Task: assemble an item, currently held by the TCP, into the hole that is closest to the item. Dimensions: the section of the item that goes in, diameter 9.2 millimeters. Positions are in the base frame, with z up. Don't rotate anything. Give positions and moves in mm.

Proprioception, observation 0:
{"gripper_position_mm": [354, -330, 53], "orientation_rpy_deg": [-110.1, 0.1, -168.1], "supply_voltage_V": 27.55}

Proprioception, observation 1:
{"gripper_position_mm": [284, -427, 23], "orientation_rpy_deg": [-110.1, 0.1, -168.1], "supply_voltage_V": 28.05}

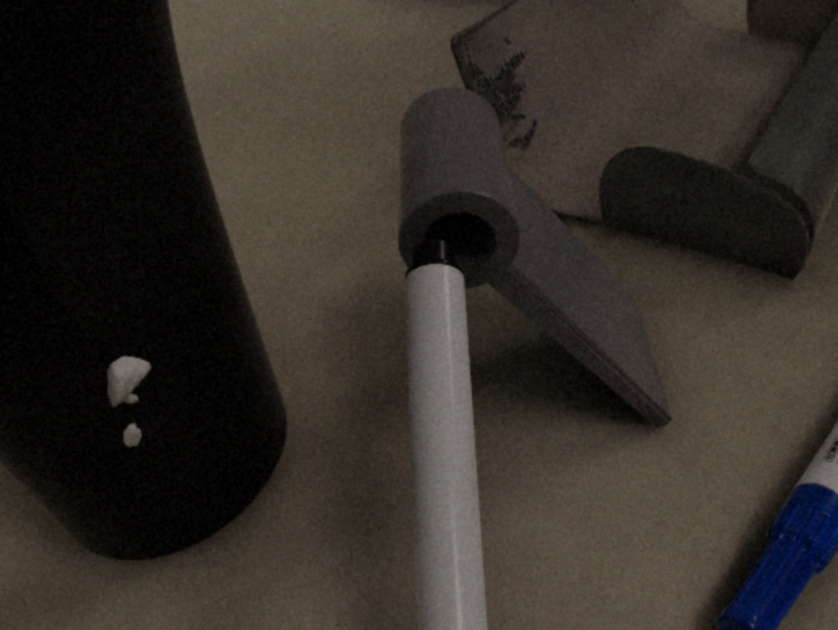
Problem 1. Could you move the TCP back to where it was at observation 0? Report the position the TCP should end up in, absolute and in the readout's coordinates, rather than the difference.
[354, -330, 53]
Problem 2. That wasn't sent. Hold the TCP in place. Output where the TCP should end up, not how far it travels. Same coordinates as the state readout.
[284, -427, 23]
